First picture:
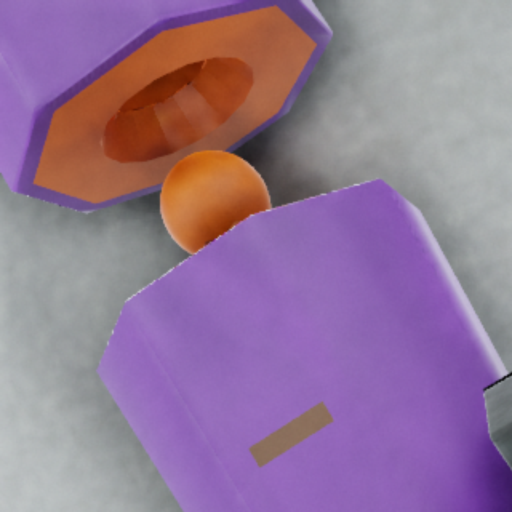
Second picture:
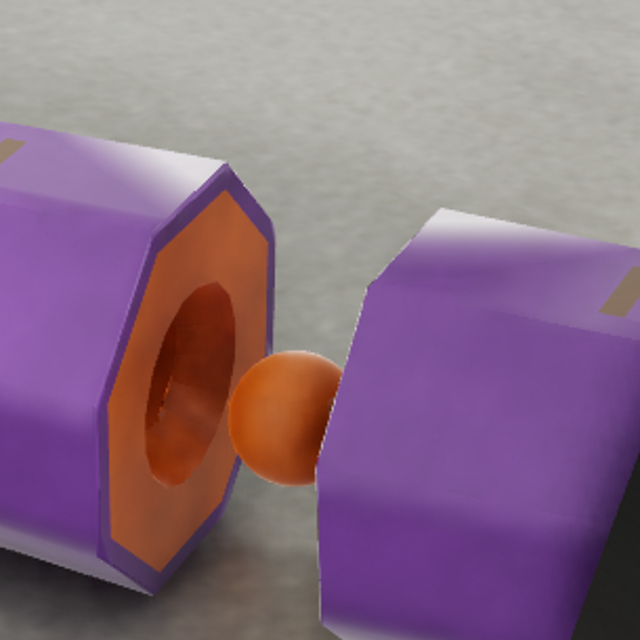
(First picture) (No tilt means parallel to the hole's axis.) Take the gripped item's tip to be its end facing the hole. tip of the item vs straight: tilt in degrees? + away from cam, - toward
+4°
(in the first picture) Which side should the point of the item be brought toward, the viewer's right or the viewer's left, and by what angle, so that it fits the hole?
The viewer's left, 2°
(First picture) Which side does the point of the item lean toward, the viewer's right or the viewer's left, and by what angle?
The viewer's right, 2°
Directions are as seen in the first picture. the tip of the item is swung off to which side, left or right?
right
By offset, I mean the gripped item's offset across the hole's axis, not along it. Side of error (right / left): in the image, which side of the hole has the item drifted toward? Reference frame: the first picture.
Left
